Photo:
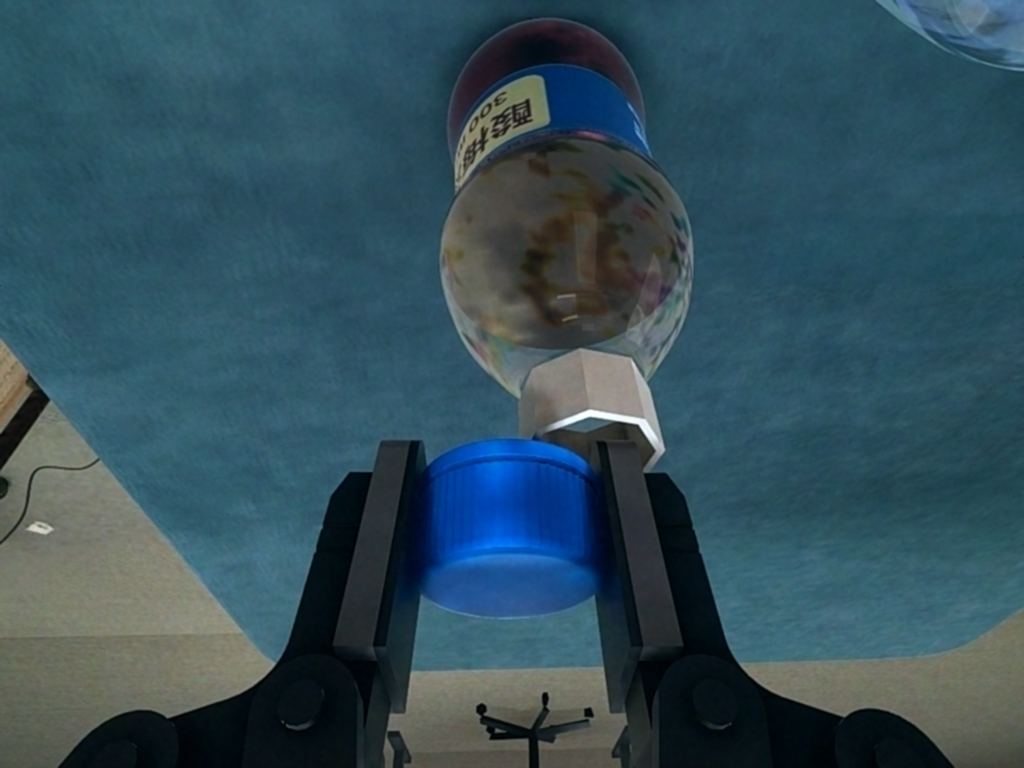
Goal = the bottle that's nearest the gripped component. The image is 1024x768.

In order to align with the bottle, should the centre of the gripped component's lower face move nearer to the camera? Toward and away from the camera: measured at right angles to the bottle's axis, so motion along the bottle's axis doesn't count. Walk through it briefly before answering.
Leading end at (508, 487), bottle at (591, 457)
Gap along the axis ≈ 4.2 mm
Pushed straight on, it lands at (507, 467)
Its miss has a component of 4.2 px further from the camera
Scale that way ≈ 3.36 px/mm
Offset = 4.2 / 3.36 = 1.2 mm
Answer: yes
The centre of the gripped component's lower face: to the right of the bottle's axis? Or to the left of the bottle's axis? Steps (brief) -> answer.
Leading end at (508, 487), bottle at (591, 457)
Gap along the axis ≈ 4.2 mm
Pushed straight on, it lands at (507, 467)
Its miss has a component of 84.5 px to the left
Scale that way ≈ 5.64 px/mm
Offset = 84.5 / 5.64 = 15.0 mm
Answer: left
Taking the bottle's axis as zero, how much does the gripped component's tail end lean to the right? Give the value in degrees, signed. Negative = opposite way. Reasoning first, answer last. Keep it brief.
Leading end at (508, 487)
10 mm back along its center line: (508, 541)
If it were straight, that would be at (509, 539)
The difference has a component of 1.0 px to the left
At about 6.12 px/mm, that's 1.0 / 6.12 = 0.2 mm
Its tail end leans asin(0.2 / 10) = 1° that way, so its leading end points to the right
Answer: -1
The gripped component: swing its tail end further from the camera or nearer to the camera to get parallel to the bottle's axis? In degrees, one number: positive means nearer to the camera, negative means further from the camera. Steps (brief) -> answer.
Leading end at (508, 487)
10 mm back along its center line: (508, 541)
If it were straight, that would be at (509, 539)
The difference has a component of 2.3 px further from the camera
At about 3.13 px/mm, that's 2.3 / 3.13 = 0.7 mm
Its tail end leans asin(0.7 / 10) = 4° that way, so its leading end points nearer to the camera
Answer: +4
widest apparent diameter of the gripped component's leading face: 177 px
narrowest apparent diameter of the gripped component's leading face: 89 px
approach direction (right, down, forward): [-0.02, -0.72, 0.69]
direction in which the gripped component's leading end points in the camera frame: [-0.01, -0.77, 0.64]
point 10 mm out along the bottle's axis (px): (598, 506)
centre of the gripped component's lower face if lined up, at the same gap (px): (594, 476)
